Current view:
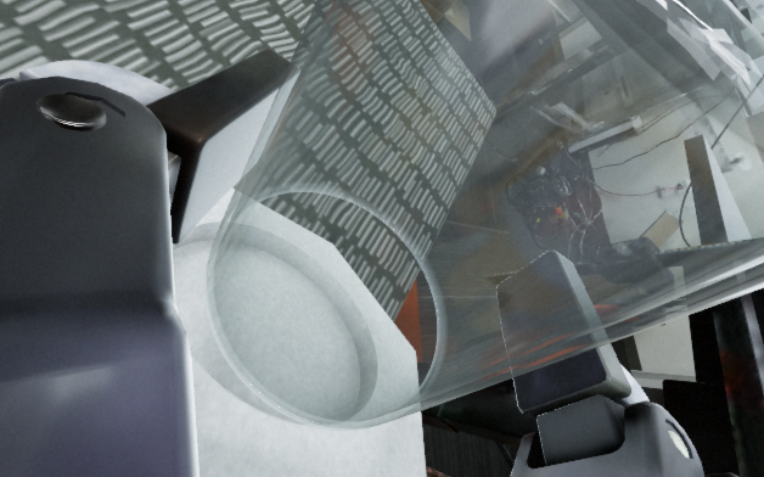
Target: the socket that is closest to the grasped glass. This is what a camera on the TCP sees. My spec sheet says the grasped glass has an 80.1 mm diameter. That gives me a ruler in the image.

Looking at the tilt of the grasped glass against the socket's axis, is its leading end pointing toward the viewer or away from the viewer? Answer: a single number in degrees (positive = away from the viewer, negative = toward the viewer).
27

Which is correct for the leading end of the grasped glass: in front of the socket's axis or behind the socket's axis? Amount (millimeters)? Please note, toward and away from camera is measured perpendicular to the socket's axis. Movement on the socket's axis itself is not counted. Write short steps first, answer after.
Leading end at (343, 286), socket at (290, 304)
Gap along the axis ≈ 22.2 mm
Pushed straight in, it lands at (301, 329)
Its miss has a component of 10.7 px toward the viewer
Scale that way ≈ 1.71 px/mm
Offset = 10.7 / 1.71 = 6.3 mm
Final answer: In front, 6.3 mm

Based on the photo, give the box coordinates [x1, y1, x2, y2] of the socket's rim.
[161, 222, 377, 425]

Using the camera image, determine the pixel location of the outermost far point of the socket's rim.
(327, 270)

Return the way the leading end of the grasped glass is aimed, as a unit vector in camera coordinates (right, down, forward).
[-0.54, 0.55, 0.64]

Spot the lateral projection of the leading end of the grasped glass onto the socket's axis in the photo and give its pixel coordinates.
(330, 262)
